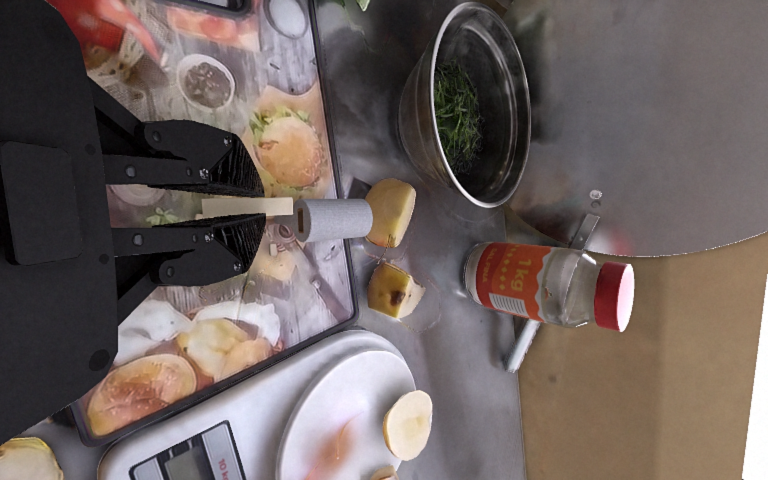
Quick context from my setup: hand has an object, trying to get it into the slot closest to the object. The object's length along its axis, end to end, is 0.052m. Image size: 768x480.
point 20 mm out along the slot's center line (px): [271, 222]
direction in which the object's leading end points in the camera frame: [0.91, -0.07, 0.40]
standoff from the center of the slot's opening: 6.1 mm
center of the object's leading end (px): [292, 205]
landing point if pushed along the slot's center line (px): [301, 205]
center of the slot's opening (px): [300, 220]
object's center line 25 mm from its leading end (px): [251, 206]
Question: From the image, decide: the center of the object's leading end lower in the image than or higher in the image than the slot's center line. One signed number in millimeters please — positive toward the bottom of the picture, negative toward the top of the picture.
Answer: -10.1
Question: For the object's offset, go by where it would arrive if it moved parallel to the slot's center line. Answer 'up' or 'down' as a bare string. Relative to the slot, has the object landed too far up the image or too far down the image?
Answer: up
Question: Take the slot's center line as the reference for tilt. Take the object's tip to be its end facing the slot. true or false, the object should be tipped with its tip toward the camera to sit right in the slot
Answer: false
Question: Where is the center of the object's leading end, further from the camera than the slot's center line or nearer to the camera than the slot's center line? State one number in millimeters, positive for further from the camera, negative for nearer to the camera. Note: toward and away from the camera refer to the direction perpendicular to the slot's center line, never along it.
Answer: -2.8
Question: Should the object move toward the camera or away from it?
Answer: away
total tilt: 17 degrees
